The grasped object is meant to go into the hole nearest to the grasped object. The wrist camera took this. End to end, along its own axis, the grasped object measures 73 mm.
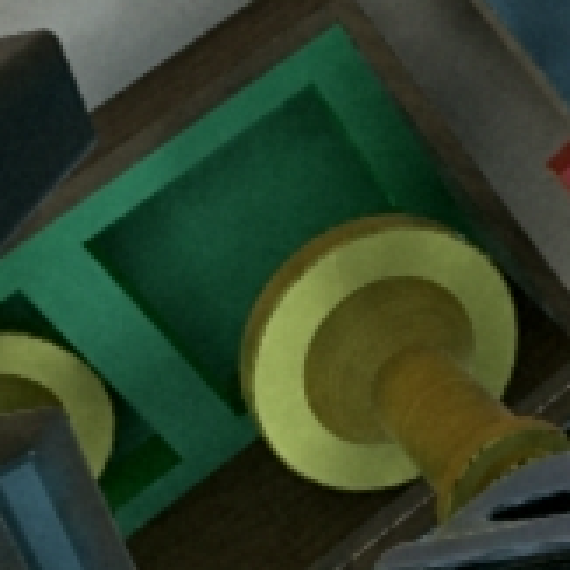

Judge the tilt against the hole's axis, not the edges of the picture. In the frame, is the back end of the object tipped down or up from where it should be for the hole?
up
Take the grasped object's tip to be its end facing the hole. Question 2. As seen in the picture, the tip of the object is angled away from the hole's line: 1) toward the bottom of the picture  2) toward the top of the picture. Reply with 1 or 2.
1
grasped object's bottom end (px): [376, 345]
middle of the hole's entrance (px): [274, 256]
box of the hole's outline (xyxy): [79, 79, 441, 420]
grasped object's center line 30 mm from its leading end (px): [462, 439]
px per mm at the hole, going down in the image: 5.4
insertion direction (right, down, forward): [-0.44, -0.35, 0.83]
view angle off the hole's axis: 29°
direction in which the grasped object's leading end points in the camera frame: [-0.47, -0.26, 0.84]
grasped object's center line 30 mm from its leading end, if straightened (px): [456, 458]
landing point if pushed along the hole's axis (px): [309, 251]
